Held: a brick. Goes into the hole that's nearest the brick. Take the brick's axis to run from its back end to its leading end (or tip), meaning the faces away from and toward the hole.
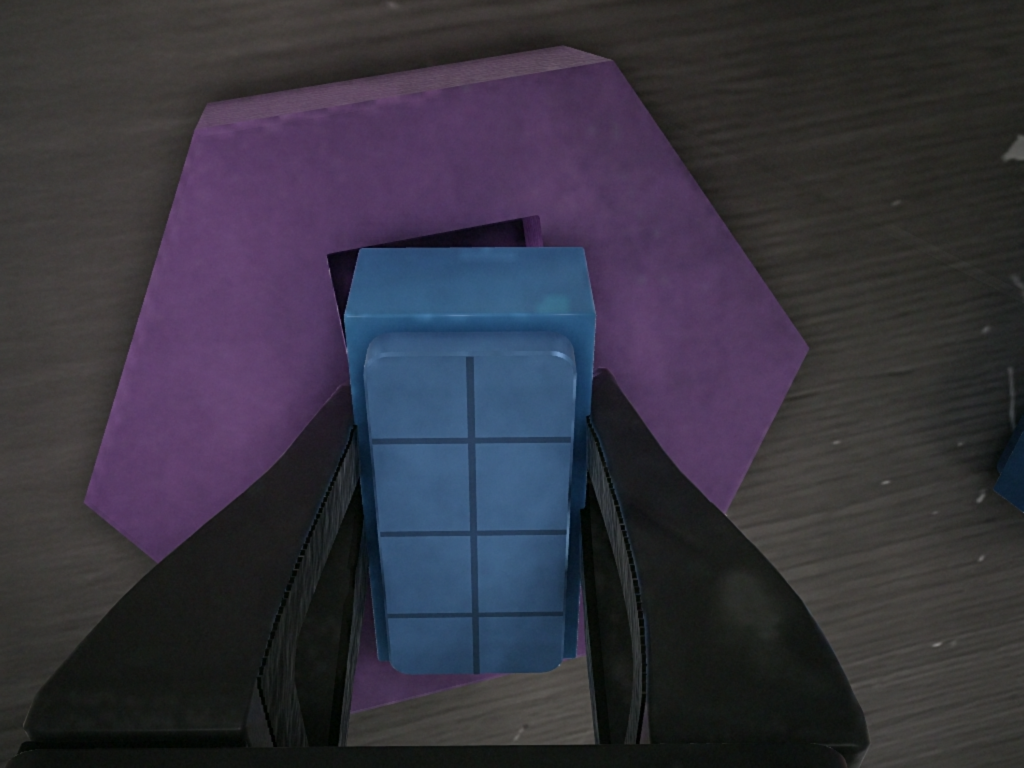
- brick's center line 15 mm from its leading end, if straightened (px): (493, 472)
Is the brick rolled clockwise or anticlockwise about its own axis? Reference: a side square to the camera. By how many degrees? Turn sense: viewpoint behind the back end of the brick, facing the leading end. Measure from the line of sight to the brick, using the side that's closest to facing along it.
1° anticlockwise
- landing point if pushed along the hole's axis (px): (465, 405)
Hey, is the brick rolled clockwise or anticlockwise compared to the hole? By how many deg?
7° clockwise
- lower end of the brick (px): (475, 429)
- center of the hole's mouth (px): (465, 423)
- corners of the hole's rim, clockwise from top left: (325, 254), (539, 214), (582, 563), (400, 606)
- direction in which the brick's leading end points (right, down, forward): [-0.02, -0.55, 0.83]
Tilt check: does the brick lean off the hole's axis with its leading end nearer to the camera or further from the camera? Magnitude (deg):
7° nearer
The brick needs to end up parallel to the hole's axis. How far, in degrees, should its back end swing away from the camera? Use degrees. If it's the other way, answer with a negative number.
-7
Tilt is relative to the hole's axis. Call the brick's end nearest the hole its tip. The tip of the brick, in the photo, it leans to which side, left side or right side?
right
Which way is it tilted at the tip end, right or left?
right
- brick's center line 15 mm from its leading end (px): (474, 489)
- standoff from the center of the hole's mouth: 10 mm
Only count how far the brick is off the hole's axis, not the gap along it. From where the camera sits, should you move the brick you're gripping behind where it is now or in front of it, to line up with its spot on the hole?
Behind
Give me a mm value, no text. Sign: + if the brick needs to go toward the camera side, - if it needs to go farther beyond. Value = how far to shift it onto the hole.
-3
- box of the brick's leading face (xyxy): [358, 246, 584, 577]
